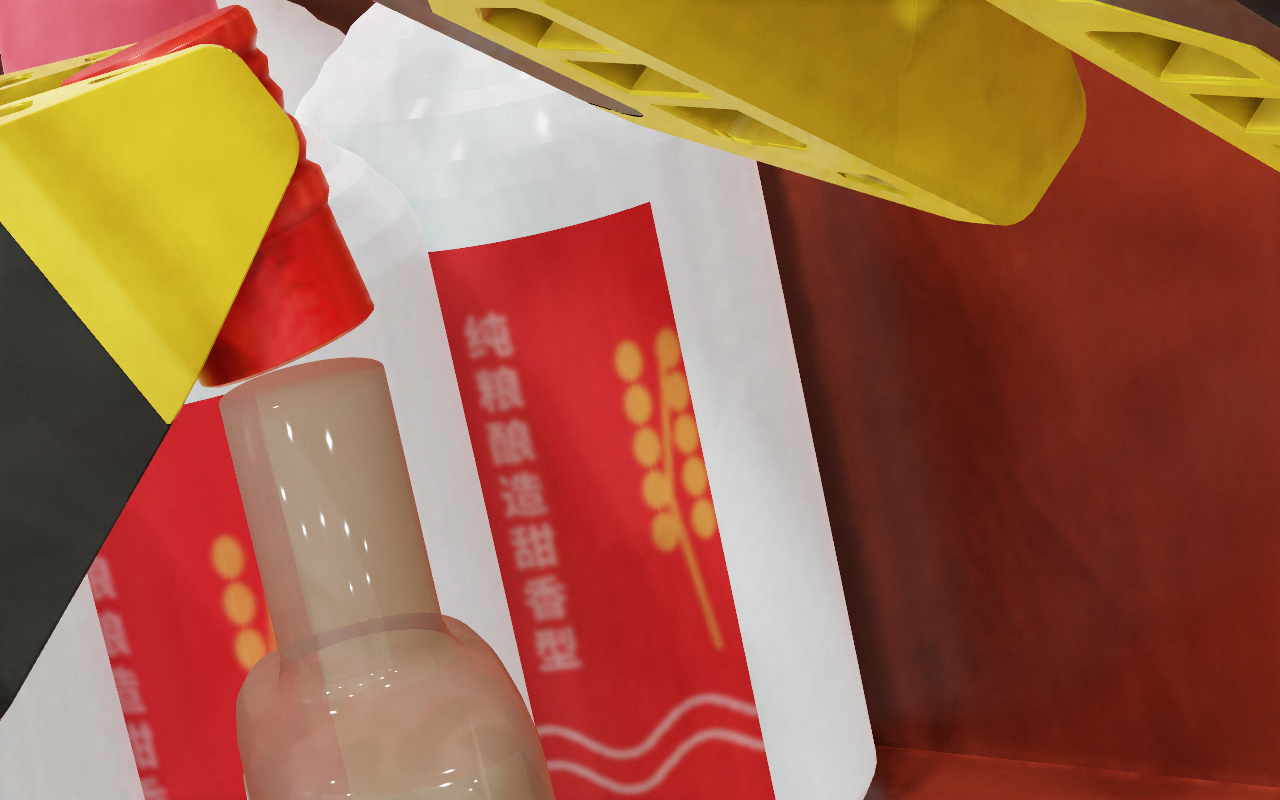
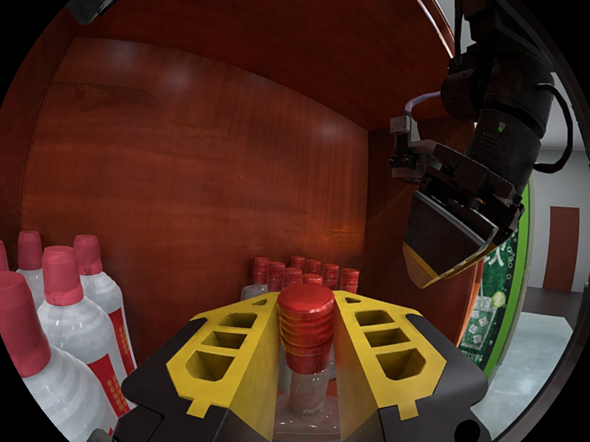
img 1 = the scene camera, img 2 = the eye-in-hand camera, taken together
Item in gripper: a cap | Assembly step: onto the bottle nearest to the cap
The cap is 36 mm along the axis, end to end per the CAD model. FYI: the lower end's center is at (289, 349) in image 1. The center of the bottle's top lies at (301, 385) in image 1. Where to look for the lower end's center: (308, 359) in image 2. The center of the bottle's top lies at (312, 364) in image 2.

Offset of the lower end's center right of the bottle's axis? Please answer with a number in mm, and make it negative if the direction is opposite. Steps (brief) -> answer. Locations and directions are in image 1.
Lower end at (289, 349), bottle at (301, 385)
Gap along the axis ≈ 3.6 mm
Pushed straight on, it lands at (297, 381)
Its miss has a component of 3.2 px left
Scale that way ≈ 9.21 px/mm
Offset = 3.2 / 9.21 = 0.3 mm
So: -0.3

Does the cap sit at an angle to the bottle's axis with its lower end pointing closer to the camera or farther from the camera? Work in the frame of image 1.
Closer

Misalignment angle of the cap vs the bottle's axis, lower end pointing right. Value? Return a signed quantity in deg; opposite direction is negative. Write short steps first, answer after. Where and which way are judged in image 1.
Lower end at (289, 349)
30 mm back along its center line: (174, 98)
If it were straight, that would be at (226, 85)
The difference has a component of 54.2 px left
At about 9.35 px/mm, that's 54.2 / 9.35 = 5.8 mm
Its rear end leans asin(5.8 / 30) = 11° that way, so its lower end points right
So: 11

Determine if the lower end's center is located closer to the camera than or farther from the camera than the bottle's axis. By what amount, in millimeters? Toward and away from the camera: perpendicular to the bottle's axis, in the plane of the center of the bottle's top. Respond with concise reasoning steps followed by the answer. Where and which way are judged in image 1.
Image 1: lower end at (289, 349), bottle at (301, 385)
Image 2: lower end at (308, 359), bottle at (312, 364)
Let g be the gap along the axis, d the offset away from image 1's camera, and s the offset to the right in image 1
s ≈ -0.4 mm
In image 1 it looks 4.1 mm out along the axis: 0.97 g + 0.26 d = 4.1
In image 2 it looks -2.2 mm across the axis (right is positive): -1.0 d - 0.07 s = -2.2
Solving: g = 3.6 mm, d = 2.2 mm
So: 2.2 mm farther

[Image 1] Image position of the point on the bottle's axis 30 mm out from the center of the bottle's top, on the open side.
(238, 121)

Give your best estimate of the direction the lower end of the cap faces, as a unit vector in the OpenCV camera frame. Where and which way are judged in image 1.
[0.40, 0.90, 0.18]

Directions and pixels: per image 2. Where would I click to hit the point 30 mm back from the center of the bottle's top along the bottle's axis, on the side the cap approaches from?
(319, 310)

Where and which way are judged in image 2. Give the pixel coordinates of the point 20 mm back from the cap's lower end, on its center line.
(307, 327)

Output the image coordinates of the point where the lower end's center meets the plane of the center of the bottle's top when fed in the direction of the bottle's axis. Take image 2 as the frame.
(307, 364)

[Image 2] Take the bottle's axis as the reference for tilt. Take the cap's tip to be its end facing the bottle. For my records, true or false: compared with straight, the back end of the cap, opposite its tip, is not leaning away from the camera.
True

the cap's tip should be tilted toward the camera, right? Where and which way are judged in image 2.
yes
